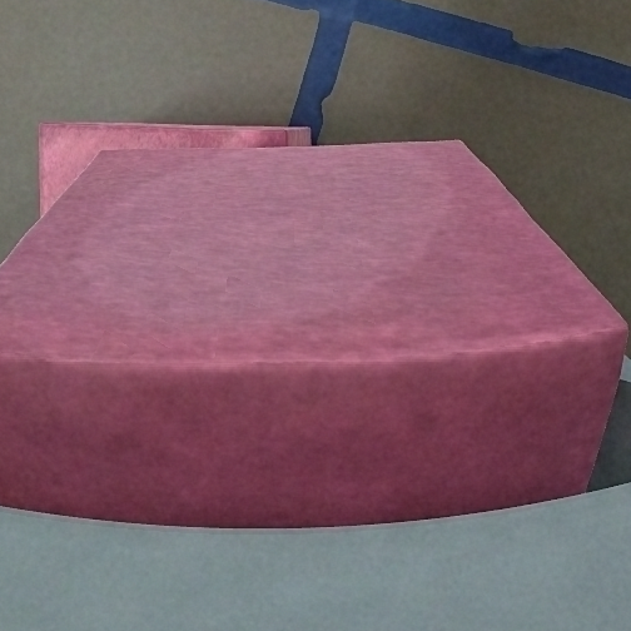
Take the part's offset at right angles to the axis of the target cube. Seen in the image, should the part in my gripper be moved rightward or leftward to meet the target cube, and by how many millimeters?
Leftward, 32.9 mm
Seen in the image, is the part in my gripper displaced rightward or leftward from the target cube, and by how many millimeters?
Rightward, 32.9 mm
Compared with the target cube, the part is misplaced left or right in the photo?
Right
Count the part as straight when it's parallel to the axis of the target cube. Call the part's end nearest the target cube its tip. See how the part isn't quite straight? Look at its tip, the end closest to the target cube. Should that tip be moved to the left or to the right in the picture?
Right
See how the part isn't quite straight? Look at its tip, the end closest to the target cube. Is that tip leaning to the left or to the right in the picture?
Left
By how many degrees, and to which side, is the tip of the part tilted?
8° to the left
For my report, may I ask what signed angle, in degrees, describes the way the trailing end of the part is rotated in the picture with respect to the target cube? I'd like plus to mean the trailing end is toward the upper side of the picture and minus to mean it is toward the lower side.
-14°
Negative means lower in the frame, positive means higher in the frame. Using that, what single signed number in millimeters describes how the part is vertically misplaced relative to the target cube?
-1.1 mm
